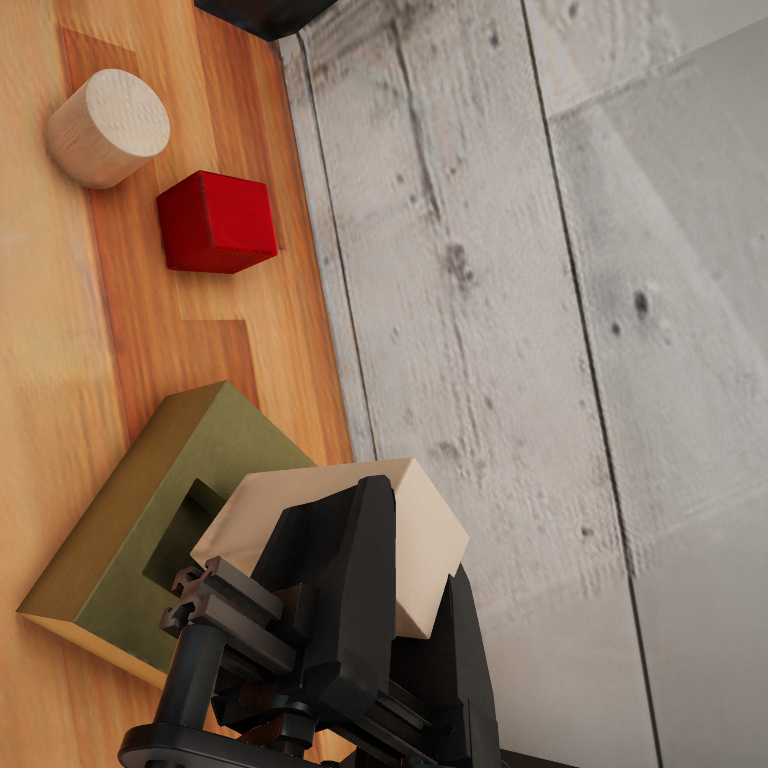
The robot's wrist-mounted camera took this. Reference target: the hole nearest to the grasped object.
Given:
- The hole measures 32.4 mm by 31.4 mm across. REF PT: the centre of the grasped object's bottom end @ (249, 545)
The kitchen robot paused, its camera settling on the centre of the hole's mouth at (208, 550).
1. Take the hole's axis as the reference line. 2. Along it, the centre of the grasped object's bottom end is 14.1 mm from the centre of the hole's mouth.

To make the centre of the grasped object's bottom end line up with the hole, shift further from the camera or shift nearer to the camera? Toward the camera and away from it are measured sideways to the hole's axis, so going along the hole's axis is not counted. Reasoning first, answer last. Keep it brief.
Leading end at (249, 545), hole at (208, 550)
Gap along the axis ≈ 14.1 mm
Pushed straight in, it lands at (221, 544)
Its miss has a component of 11.8 px further from the camera
Scale that way ≈ 2.78 px/mm
Offset = 11.8 / 2.78 = 4.2 mm
Answer: nearer
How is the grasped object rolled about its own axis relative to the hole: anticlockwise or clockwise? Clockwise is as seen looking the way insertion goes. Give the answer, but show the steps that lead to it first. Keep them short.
Across its leading end, its midline runs from (220, 587) to (275, 507)
Matched to the hole, that would run from (226, 592) to (271, 502)
So it's rolled about 9° clockwise
Answer: clockwise
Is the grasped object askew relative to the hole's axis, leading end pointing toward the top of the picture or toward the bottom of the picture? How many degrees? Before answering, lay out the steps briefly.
Leading end at (249, 545)
50 mm back along its center line: (378, 545)
If it were straight, that would be at (378, 546)
The difference has a component of 1.6 px toward the top of the picture
At about 4.24 px/mm, that's 1.6 / 4.24 = 0.4 mm
Its rear end leans asin(0.4 / 50) = 0° that way
Answer: 0 deg
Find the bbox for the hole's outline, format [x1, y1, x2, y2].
[139, 477, 266, 625]
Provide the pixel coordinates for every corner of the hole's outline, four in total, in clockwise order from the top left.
(196, 477), (266, 533), (221, 625), (139, 572)
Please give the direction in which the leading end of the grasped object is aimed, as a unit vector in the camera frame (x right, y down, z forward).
[-0.76, 0.16, 0.63]
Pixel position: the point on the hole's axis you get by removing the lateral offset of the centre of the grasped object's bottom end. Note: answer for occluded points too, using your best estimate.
(237, 551)
